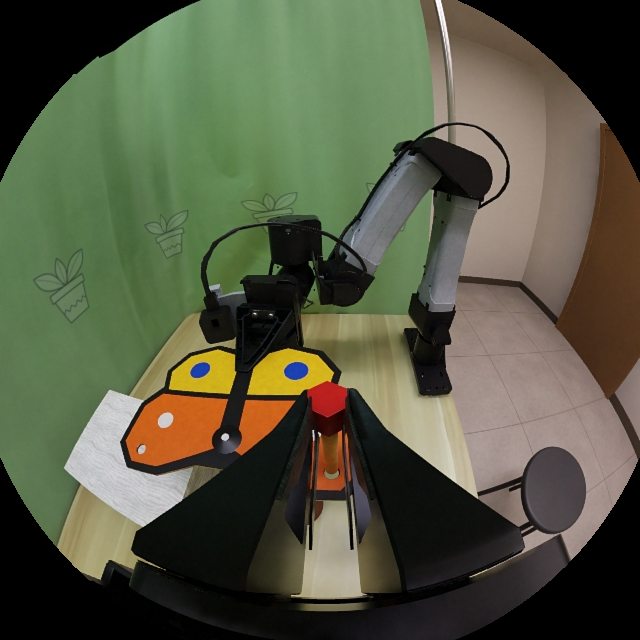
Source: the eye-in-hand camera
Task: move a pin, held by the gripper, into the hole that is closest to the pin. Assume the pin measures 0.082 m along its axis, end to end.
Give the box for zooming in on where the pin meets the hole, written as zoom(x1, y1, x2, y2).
zoom(270, 410, 370, 510)
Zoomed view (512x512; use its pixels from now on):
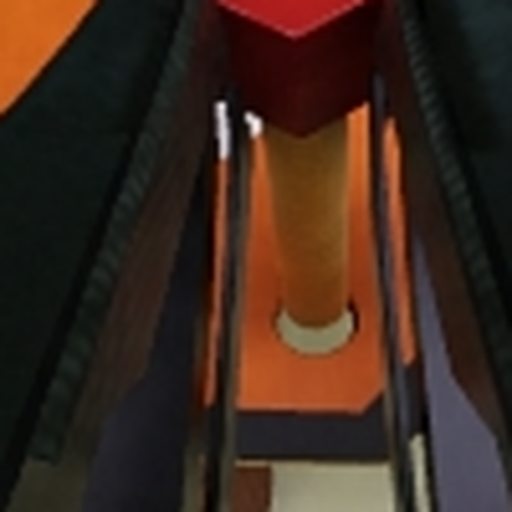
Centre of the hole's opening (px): (315, 319)
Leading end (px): (315, 304)
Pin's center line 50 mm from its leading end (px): (305, 134)
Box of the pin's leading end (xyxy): [283, 276, 347, 333]
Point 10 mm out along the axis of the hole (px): (314, 294)
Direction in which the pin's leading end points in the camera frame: [0.06, 0.81, 0.58]
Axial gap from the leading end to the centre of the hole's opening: 1.3 mm
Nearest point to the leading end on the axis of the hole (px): (315, 316)
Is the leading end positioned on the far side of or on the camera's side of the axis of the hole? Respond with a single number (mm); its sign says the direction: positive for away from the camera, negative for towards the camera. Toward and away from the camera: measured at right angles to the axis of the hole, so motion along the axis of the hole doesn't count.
1.7
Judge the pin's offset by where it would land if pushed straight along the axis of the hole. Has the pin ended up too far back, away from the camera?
Yes
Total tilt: 1 degree
